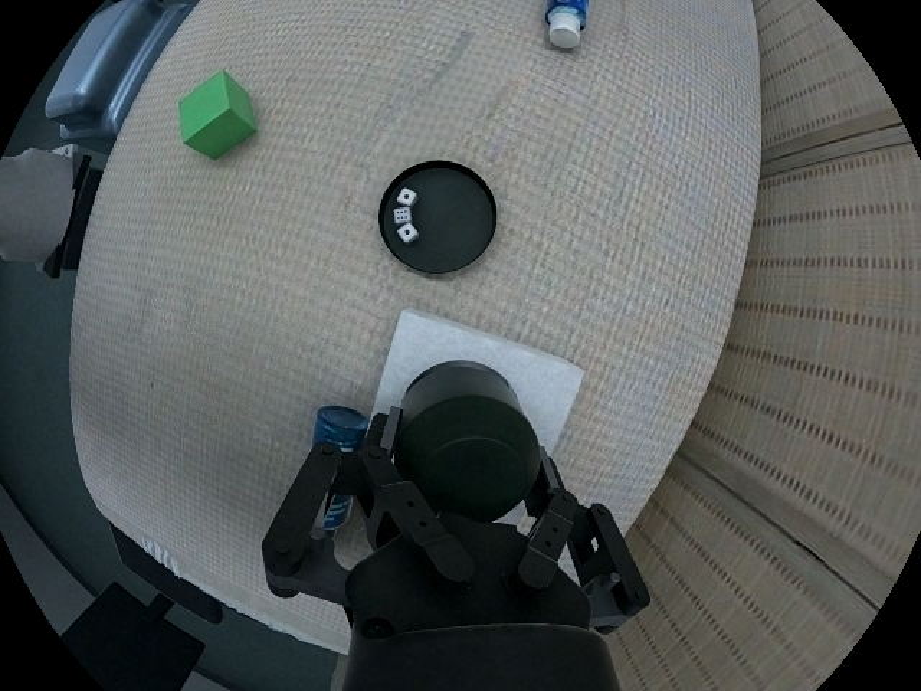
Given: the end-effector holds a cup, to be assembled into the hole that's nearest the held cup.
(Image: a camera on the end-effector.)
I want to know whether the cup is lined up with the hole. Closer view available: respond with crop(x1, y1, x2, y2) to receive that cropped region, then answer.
crop(340, 310, 560, 530)
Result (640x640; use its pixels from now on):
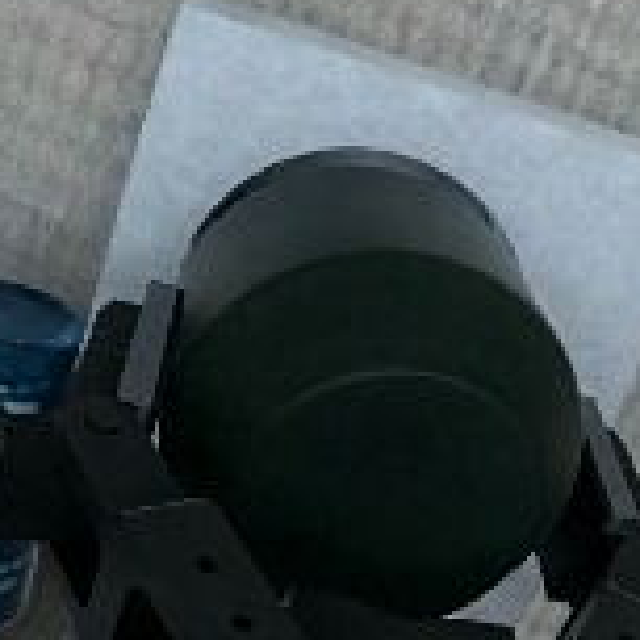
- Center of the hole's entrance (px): (350, 323)
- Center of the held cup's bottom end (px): (348, 342)
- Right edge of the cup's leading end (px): (525, 320)
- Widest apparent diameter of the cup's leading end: 360 px
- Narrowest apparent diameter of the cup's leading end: 329 px
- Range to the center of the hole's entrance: 21.6 cm
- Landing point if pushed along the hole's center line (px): (347, 328)
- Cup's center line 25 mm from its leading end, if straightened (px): (353, 393)
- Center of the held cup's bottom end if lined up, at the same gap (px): (351, 336)
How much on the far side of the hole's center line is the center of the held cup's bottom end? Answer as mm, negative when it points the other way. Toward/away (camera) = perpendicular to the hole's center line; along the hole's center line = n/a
1
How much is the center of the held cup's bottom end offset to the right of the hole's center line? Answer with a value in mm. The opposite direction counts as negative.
-1
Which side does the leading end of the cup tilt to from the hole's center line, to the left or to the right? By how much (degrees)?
3.3° left
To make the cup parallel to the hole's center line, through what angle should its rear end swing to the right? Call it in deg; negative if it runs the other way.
-3.3
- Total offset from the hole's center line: 2 mm
